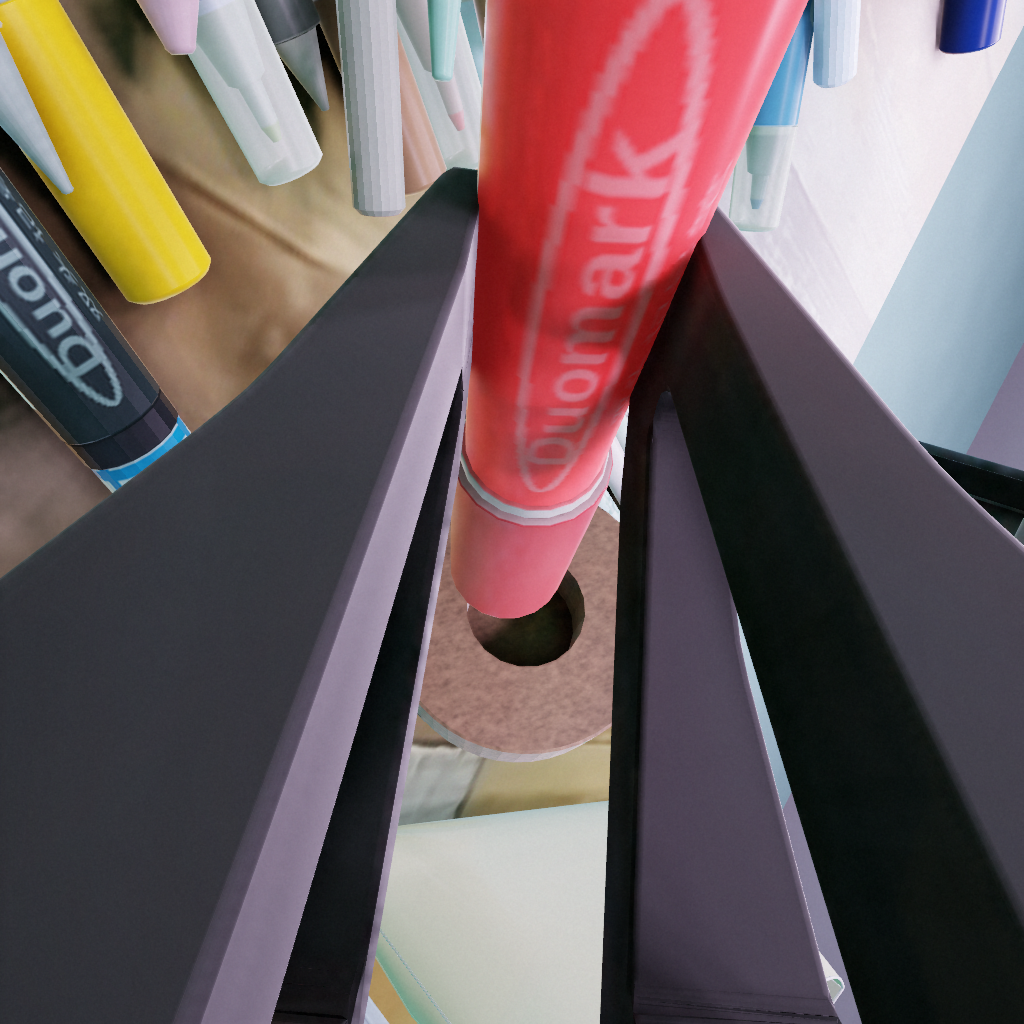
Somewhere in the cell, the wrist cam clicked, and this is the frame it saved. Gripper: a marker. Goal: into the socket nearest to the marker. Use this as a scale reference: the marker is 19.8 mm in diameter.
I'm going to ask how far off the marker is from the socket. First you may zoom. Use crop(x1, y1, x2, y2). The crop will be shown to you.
crop(220, 320, 610, 710)
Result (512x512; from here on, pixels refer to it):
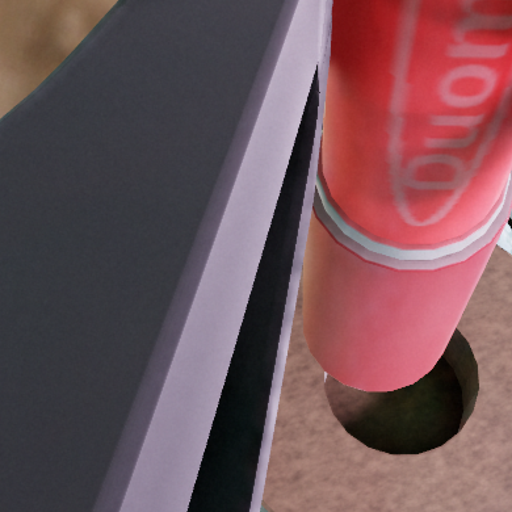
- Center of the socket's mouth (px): (401, 376)
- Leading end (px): (375, 321)
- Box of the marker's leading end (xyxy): [302, 254, 447, 393]
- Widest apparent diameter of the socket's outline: 157 px
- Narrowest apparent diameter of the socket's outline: 149 px
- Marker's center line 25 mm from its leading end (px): (392, 250)
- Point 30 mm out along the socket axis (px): (425, 313)
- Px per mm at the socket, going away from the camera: 6.1
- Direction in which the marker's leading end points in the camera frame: [-0.08, 0.39, 0.92]
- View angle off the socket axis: 17°
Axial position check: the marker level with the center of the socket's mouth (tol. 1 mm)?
No
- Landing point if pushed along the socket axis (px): (364, 371)
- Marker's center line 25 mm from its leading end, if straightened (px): (393, 248)
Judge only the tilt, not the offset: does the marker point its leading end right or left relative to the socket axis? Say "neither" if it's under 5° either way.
neither
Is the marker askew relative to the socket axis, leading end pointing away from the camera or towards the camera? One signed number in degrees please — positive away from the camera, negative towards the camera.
1
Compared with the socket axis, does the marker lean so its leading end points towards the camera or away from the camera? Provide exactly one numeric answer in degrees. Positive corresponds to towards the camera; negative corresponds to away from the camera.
-1
